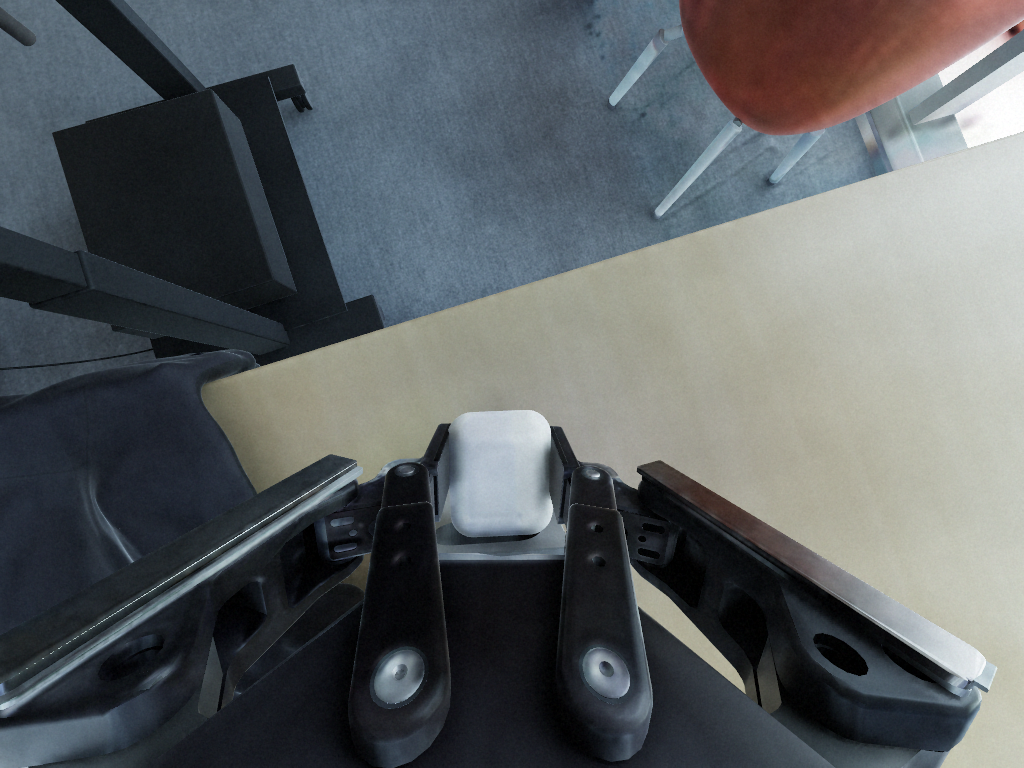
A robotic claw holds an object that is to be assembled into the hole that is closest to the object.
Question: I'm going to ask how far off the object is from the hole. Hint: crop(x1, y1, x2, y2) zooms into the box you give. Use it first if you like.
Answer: crop(450, 340, 690, 580)
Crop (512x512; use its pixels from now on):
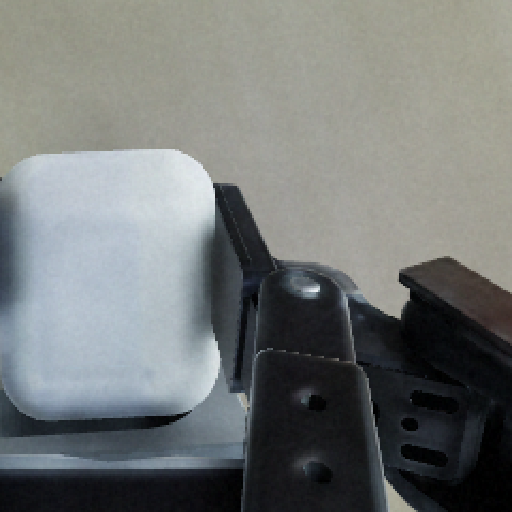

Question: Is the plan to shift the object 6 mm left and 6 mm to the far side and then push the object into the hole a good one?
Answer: No. Swing the object's back end 9 degrees to the far side, pivoting on its leading end. Then make that move, and slide it straight in.

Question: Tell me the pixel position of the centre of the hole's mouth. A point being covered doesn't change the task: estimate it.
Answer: x=78, y=405

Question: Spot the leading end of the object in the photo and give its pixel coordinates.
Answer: x=111, y=408

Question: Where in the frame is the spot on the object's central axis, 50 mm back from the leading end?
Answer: x=102, y=158

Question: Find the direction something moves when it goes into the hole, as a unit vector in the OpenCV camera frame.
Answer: [0.05, 1.00, -0.06]

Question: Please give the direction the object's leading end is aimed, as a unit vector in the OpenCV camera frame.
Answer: [0.03, 1.00, 0.09]

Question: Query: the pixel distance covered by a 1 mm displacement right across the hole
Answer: 4.9

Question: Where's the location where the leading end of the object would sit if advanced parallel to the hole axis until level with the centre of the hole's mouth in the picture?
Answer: x=111, y=413
